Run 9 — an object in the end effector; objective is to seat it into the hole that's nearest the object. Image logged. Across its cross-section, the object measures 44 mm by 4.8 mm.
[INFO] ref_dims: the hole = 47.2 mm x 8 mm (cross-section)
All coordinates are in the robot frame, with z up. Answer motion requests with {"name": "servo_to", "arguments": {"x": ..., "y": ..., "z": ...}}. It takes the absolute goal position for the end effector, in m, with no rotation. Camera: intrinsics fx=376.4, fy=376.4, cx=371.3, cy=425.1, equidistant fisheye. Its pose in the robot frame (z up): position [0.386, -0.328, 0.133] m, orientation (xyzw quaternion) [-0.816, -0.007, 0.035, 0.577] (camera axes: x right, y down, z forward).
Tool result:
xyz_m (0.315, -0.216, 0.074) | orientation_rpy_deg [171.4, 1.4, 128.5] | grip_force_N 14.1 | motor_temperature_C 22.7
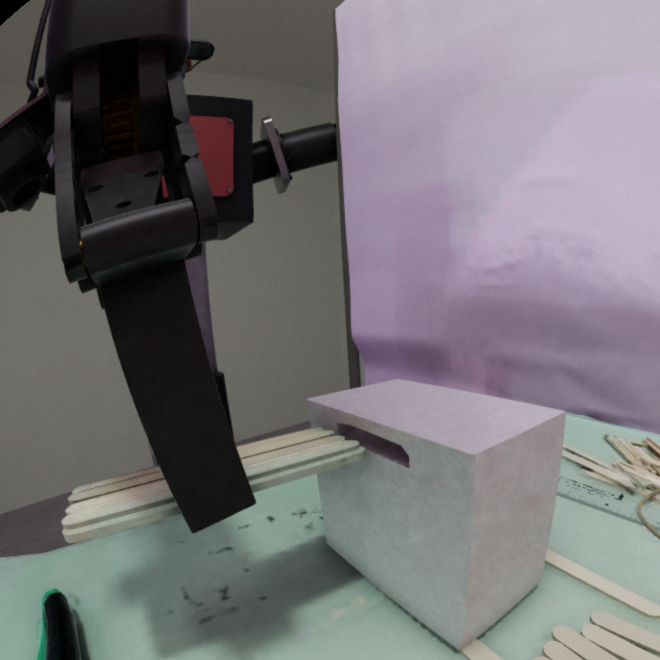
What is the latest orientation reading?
[171.4, 1.4, 128.5]
